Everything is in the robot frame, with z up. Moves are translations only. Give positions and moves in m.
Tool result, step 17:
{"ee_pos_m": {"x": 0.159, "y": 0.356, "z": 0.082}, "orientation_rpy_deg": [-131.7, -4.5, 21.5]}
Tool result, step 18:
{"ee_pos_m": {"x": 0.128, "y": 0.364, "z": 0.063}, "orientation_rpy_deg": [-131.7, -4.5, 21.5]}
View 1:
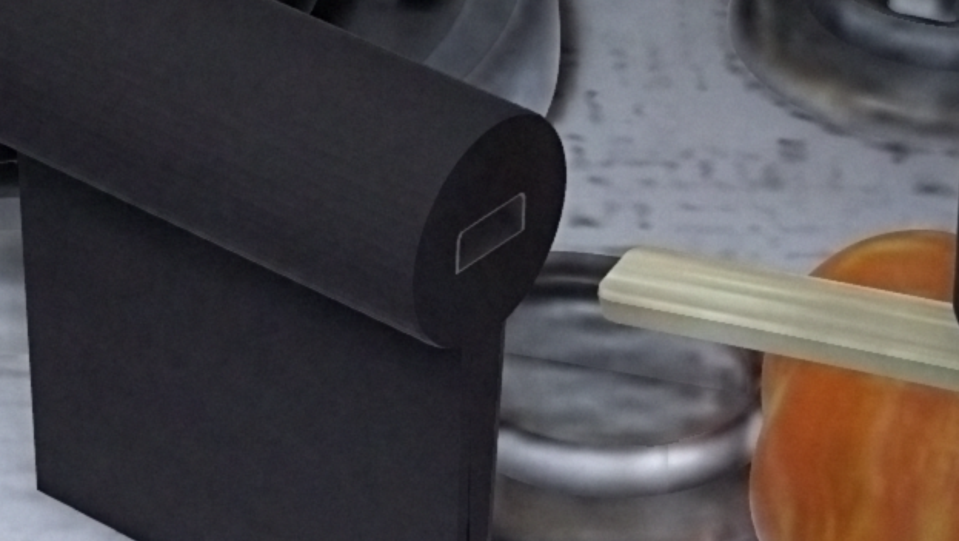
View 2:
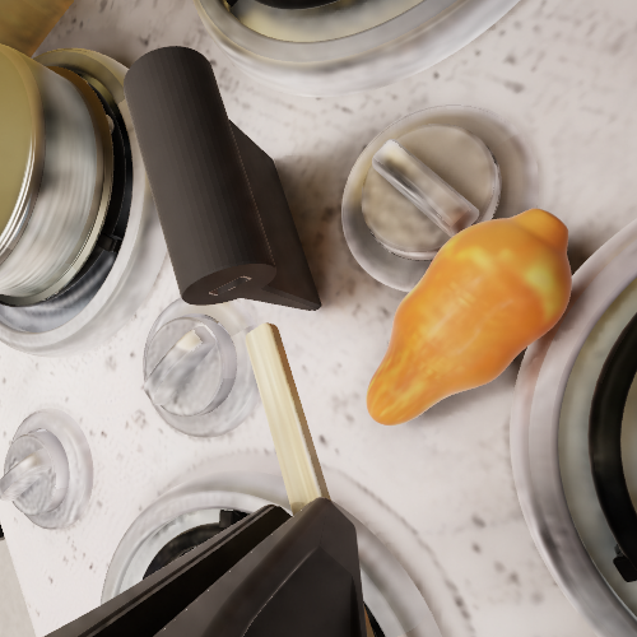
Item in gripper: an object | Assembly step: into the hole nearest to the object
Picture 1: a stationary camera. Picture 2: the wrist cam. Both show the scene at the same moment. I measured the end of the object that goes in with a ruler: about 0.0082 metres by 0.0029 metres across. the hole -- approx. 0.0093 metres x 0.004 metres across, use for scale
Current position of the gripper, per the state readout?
{"x": 0.128, "y": 0.364, "z": 0.063}
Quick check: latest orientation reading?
[-131.7, -4.5, 21.5]
